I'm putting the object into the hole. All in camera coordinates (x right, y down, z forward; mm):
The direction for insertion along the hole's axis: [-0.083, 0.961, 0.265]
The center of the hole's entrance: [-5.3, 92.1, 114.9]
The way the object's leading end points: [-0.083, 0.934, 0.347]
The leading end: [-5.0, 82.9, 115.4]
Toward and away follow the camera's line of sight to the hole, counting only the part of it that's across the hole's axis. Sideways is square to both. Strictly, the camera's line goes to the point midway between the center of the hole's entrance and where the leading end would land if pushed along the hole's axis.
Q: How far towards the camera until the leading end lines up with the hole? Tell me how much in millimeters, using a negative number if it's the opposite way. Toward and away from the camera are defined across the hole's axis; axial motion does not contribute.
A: 2.9
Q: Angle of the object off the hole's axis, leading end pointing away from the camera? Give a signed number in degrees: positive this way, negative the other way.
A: 5
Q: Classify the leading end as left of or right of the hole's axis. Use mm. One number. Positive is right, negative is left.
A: -0.5
